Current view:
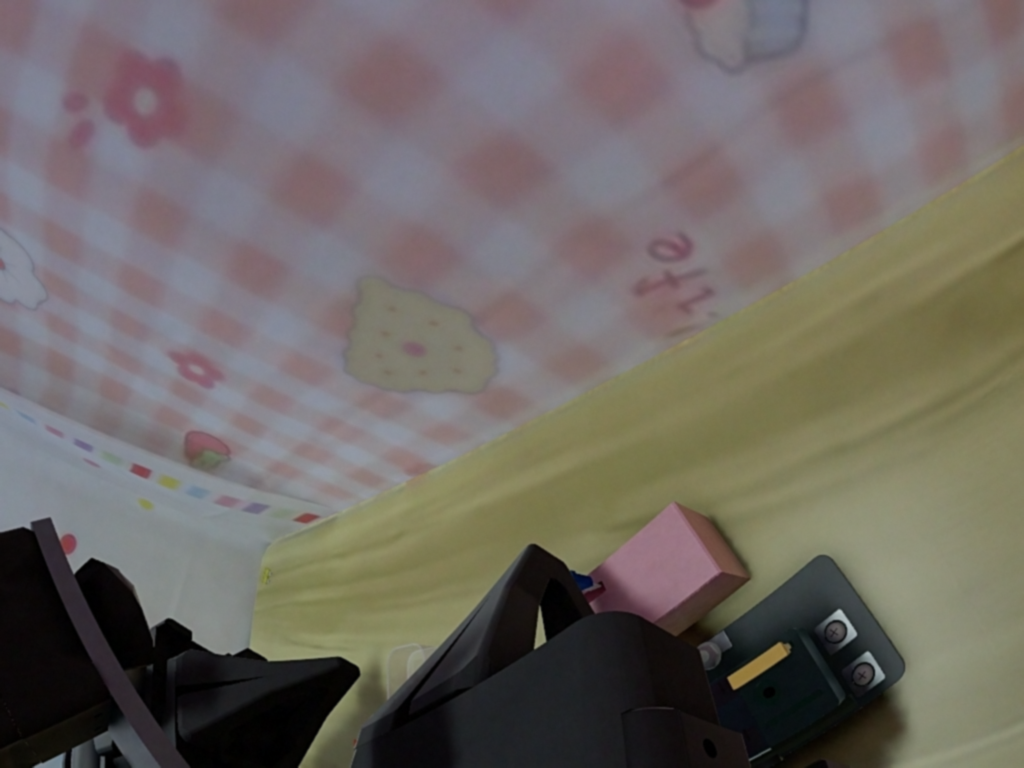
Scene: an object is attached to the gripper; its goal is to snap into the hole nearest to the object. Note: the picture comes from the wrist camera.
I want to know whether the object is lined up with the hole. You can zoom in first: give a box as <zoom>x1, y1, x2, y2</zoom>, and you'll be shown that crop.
<zoom>530, 550, 630, 650</zoom>
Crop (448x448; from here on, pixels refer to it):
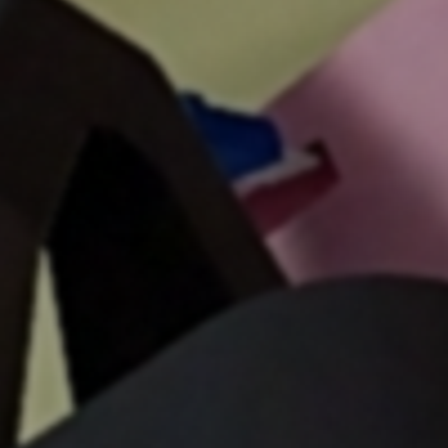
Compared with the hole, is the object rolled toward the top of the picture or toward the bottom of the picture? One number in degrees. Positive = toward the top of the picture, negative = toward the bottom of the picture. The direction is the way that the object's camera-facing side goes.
-15
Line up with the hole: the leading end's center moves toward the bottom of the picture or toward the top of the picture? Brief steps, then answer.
Leading end at (247, 189), hole at (243, 226)
Gap along the axis ≈ 0.1 mm
Pushed straight in, it lands at (248, 189)
Its miss has a component of 37.2 px toward the top of the picture
Scale that way ≈ 12.81 px/mm
Offset = 37.2 / 12.81 = 2.9 mm
=> down
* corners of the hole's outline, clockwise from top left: (148, 268), (320, 136), (342, 180), (167, 311)
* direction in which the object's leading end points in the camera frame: [0.71, 0.42, 0.56]
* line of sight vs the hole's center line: 38°
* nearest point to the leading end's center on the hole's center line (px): (242, 226)
